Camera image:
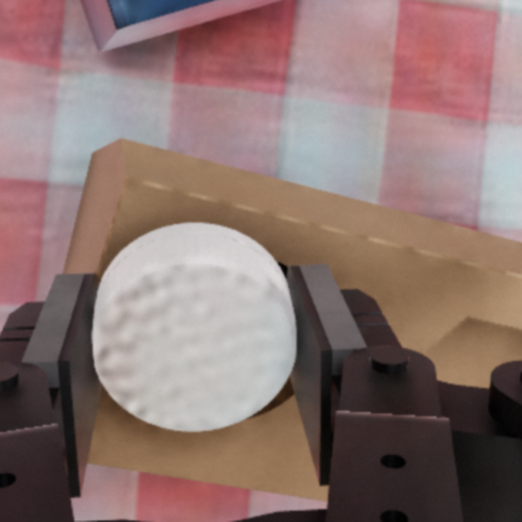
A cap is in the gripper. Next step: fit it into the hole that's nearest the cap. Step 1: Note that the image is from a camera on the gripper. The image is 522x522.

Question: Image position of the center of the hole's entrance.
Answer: (228, 341)
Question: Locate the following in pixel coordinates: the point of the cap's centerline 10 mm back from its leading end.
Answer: (194, 340)
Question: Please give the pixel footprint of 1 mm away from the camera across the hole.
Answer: 4.3
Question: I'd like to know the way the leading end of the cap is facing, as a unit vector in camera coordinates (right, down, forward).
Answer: [-0.06, -0.41, 0.91]
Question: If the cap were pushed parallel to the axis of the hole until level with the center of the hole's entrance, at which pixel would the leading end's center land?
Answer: (190, 296)
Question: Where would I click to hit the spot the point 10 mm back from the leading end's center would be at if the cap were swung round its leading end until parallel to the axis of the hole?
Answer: (200, 339)
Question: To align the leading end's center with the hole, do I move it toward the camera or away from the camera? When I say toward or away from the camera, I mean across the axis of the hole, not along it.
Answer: away
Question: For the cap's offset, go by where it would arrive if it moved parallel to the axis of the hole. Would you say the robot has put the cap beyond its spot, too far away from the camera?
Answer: No
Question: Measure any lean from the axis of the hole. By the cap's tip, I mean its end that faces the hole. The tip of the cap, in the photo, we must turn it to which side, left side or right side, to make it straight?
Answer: left
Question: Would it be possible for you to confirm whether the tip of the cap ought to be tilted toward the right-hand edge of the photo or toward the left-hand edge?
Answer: It ought to be tilted toward the left-hand edge.
